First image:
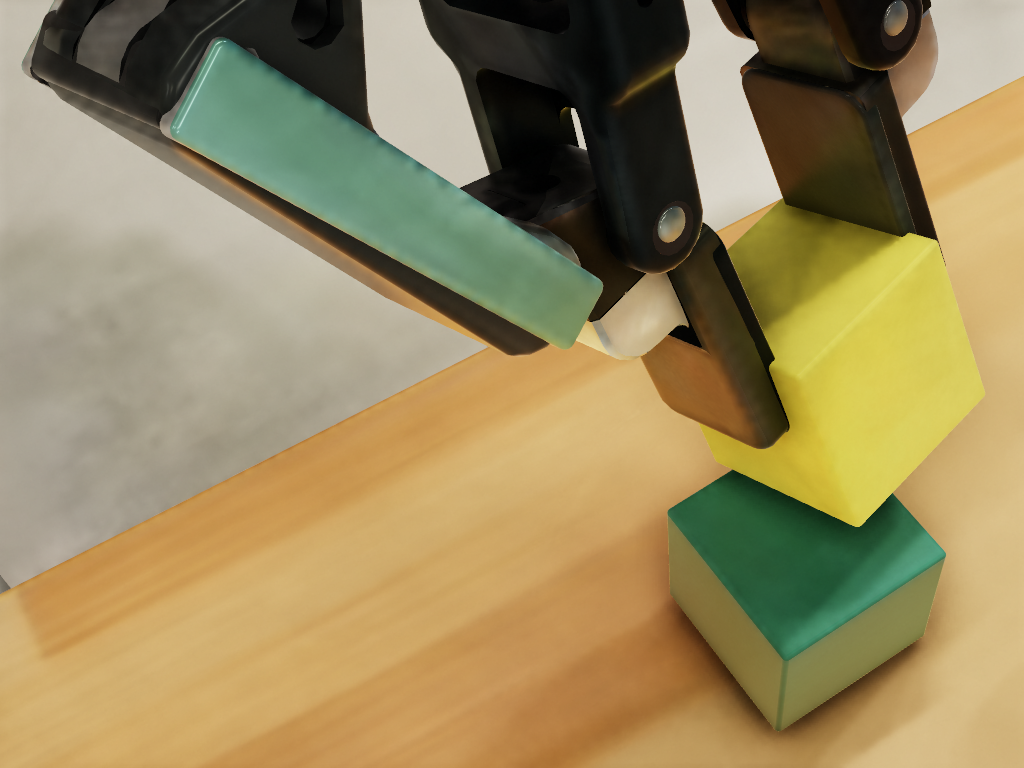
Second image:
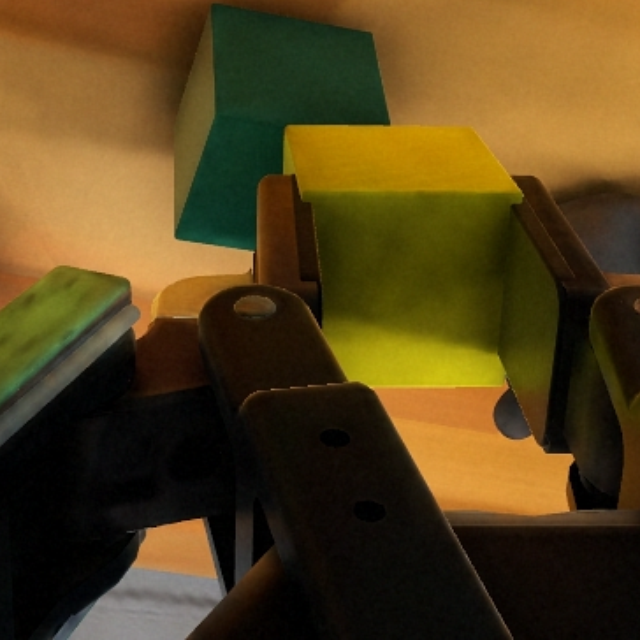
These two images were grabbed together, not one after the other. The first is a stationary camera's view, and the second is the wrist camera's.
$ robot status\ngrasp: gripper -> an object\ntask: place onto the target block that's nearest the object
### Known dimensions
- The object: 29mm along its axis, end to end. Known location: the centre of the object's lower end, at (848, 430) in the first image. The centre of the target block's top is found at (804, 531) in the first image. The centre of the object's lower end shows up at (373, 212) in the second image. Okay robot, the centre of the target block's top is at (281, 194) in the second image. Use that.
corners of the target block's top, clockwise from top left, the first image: (663, 509), (822, 410), (950, 553), (785, 662)
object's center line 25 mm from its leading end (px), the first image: (798, 303)
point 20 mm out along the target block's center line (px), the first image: (812, 464)
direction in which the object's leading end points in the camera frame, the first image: [0.39, 0.71, 0.58]
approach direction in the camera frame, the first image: [0.09, 0.53, 0.84]
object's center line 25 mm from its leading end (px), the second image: (401, 279)
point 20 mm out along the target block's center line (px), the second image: (290, 289)
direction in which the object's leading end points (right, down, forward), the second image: [-0.03, -0.30, 0.95]
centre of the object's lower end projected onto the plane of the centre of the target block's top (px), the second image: (367, 178)
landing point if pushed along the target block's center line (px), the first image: (844, 455)
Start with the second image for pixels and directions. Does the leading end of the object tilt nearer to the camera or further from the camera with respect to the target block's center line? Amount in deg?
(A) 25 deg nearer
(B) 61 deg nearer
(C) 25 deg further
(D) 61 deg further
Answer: C
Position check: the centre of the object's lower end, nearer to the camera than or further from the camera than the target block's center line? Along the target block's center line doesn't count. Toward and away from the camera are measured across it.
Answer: nearer
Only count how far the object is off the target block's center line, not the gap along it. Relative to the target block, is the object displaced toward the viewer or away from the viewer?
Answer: Toward the viewer
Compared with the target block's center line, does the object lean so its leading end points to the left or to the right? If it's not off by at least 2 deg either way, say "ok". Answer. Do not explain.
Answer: left
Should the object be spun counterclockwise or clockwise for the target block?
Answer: Clockwise
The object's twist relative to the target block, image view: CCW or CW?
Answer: CCW
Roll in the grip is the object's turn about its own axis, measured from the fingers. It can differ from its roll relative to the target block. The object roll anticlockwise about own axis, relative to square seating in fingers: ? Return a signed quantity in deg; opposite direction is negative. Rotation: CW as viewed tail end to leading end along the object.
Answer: -1
